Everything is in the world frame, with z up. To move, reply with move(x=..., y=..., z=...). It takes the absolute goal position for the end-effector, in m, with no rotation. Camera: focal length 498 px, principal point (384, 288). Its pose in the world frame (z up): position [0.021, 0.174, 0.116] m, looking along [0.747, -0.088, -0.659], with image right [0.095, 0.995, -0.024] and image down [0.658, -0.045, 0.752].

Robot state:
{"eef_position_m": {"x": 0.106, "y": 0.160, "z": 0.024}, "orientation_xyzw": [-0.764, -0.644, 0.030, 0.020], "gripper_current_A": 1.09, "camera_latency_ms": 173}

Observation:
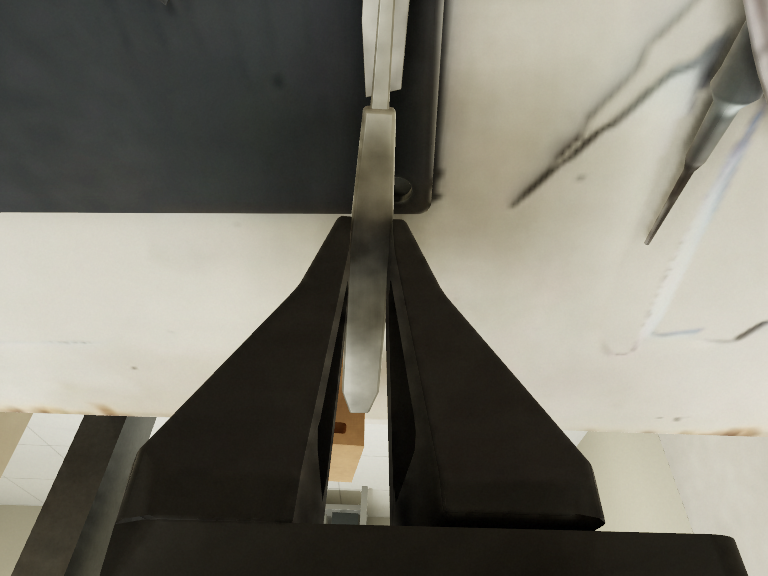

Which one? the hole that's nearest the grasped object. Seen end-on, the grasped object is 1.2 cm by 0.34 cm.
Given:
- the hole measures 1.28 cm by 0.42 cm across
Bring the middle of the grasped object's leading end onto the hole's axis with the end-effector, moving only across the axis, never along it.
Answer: move(x=0.104, y=0.151, z=0.023)
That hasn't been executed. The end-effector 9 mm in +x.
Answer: move(x=0.115, y=0.160, z=0.024)
